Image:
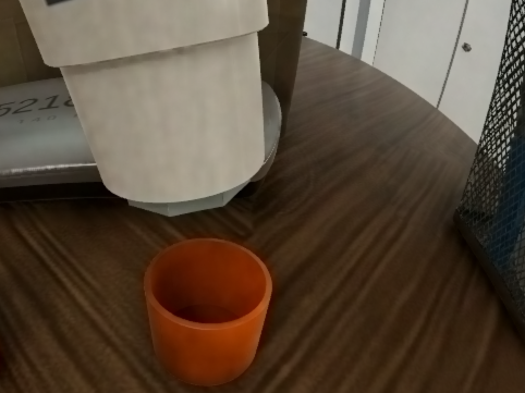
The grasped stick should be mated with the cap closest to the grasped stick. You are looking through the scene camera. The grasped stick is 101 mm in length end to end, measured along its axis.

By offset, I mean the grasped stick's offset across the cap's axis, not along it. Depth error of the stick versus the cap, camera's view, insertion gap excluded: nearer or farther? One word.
nearer
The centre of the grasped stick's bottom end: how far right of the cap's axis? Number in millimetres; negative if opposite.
-4.0
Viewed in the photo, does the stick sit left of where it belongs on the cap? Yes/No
Yes
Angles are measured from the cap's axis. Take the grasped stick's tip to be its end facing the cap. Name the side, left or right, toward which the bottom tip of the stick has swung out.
right
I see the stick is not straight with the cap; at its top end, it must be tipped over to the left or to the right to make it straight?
It must be tipped to the right.
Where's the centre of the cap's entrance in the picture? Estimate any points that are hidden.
(208, 278)
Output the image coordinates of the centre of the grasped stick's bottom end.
(185, 179)
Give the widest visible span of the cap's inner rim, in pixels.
117 px
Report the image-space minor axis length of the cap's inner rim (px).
82 px
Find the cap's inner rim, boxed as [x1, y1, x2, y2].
[149, 240, 266, 323]
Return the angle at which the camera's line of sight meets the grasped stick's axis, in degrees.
59 deg
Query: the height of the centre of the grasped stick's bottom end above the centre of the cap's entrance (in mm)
26.7 mm
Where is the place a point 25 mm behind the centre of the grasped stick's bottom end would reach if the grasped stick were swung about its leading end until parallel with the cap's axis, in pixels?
(179, 15)
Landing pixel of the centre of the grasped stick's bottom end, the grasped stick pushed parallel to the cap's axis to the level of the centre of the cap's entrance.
(187, 295)
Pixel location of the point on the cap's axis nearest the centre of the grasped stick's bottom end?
(212, 164)
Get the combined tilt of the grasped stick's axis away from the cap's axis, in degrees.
8 deg
